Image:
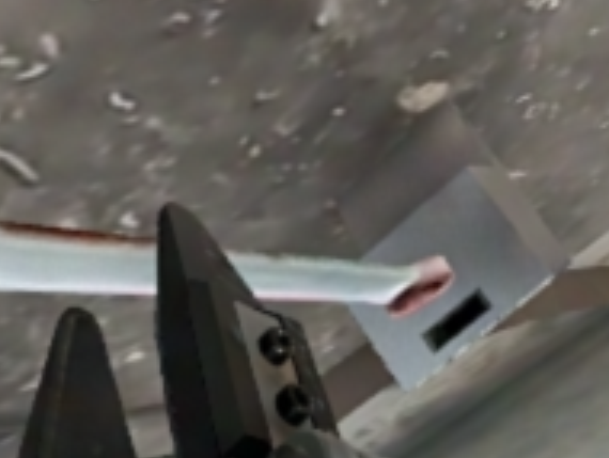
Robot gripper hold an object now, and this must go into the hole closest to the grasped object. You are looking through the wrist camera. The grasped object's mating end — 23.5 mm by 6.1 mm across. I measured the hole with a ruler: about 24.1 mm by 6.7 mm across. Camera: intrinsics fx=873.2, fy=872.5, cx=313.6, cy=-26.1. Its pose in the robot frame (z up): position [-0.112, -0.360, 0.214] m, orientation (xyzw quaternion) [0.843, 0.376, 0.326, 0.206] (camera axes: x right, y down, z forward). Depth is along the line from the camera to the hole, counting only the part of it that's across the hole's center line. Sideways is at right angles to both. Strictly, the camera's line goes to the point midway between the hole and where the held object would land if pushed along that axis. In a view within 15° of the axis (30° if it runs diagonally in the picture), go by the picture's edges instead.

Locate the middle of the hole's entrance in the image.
(456, 321)

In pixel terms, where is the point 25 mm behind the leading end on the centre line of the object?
(397, 285)

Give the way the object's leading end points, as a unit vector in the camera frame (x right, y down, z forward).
[0.53, 0.31, 0.79]

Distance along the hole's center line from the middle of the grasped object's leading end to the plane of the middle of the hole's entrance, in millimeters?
Hard to tell from this far: roughly 9 to 44 mm. A closer look would help.

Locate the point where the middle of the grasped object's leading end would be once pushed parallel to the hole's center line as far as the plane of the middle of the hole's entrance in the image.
(463, 275)

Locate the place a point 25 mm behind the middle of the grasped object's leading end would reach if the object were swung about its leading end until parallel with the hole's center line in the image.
(406, 298)

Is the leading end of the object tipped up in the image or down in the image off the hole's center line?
down

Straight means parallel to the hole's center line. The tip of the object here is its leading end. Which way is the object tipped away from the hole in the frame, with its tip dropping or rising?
dropping

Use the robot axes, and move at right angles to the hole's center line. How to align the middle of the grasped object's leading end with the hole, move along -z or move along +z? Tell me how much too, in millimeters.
9.4 mm +z

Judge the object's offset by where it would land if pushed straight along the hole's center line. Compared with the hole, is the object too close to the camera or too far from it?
Too close

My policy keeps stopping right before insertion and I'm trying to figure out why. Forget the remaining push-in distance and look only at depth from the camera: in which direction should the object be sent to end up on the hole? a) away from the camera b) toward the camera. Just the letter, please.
a

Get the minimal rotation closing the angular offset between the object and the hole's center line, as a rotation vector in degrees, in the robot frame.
[-1, 10, 0]

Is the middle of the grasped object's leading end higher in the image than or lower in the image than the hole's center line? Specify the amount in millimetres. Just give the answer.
12.6 mm higher

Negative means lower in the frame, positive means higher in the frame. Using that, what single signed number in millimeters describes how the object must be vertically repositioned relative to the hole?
-12.6 mm

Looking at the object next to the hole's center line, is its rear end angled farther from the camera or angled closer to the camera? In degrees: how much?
2 deg farther

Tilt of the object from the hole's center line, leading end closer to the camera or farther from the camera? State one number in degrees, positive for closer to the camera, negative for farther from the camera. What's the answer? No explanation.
2

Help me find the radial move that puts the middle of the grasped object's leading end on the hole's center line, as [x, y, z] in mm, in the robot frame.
[5.0, -12.1, 9.4]

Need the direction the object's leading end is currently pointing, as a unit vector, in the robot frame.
[0.98, 0.13, -0.17]
